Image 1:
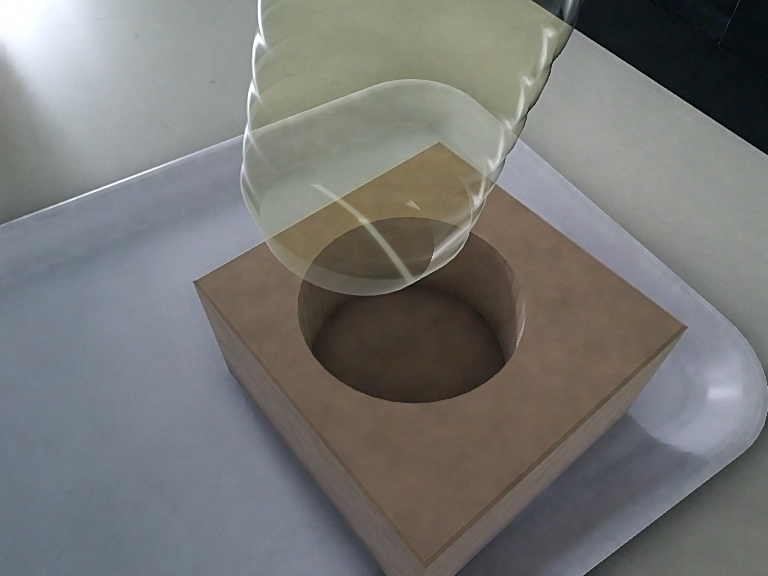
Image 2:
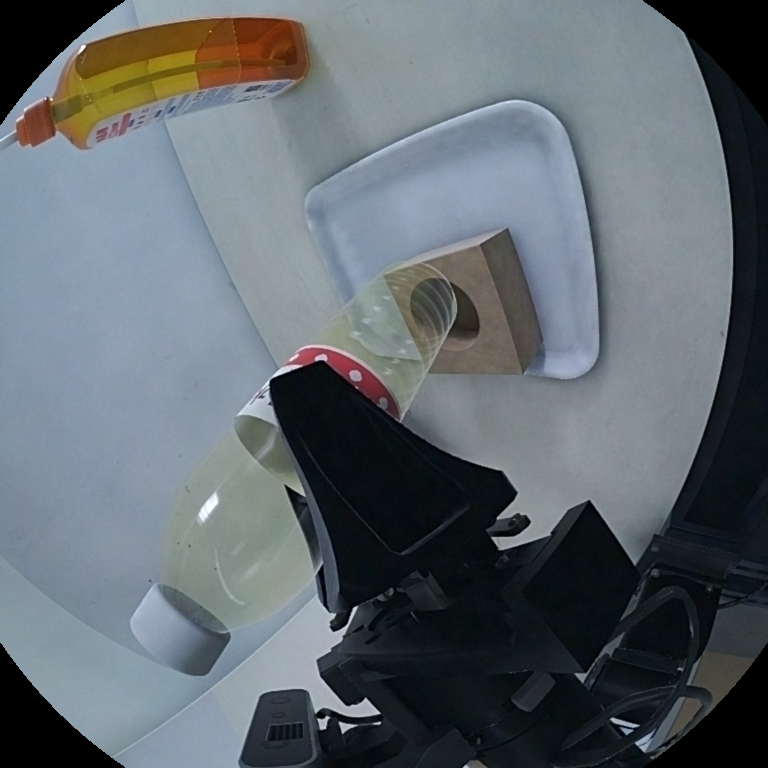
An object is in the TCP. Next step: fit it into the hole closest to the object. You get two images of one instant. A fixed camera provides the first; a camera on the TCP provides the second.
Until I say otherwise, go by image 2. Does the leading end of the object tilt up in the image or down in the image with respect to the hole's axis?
up
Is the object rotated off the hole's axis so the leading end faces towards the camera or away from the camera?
away
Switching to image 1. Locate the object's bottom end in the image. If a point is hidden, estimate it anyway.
(349, 226)
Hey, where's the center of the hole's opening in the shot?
(411, 299)
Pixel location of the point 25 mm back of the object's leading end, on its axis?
(373, 145)
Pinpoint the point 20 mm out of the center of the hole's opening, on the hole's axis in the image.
(414, 246)
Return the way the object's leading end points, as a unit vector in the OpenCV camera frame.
[-0.25, 0.63, 0.74]
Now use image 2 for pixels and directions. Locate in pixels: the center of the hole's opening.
(443, 316)
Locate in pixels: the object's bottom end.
(420, 293)
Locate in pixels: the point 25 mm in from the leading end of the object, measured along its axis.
(405, 312)
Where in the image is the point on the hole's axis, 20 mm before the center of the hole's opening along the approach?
(426, 329)
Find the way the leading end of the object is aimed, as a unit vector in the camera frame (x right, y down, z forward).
[0.42, -0.65, 0.63]
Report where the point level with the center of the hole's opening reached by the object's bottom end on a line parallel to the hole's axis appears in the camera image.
(428, 287)
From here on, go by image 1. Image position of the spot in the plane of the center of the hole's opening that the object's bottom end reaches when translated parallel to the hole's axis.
(351, 251)
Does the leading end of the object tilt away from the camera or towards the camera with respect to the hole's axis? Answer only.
towards
